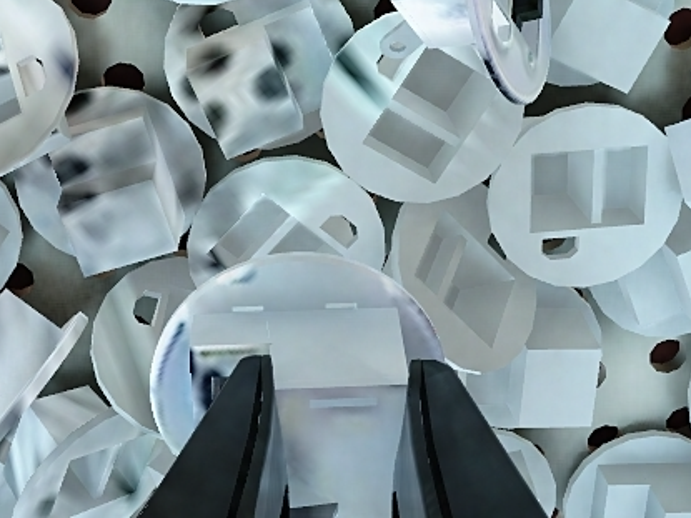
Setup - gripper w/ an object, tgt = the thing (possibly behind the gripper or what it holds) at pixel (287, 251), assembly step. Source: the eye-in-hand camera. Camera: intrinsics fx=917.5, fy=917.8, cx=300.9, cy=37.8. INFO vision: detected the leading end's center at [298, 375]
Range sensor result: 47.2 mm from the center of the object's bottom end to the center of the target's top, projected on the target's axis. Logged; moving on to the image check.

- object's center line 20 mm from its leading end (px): [305, 507]
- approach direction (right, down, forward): [-0.06, -0.27, 0.96]
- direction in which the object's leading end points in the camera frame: [-0.03, -0.27, 0.96]
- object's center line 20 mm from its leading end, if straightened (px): [310, 506]
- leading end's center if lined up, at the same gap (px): [305, 447]
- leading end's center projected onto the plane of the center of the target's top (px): [281, 197]
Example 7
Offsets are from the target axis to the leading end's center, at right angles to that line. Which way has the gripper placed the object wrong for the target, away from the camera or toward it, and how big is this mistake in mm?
Toward the camera, 10.0 mm.
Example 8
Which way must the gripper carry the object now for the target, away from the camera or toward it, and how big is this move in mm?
Away from the camera, 10.0 mm.
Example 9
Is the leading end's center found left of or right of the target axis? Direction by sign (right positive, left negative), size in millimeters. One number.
0.0
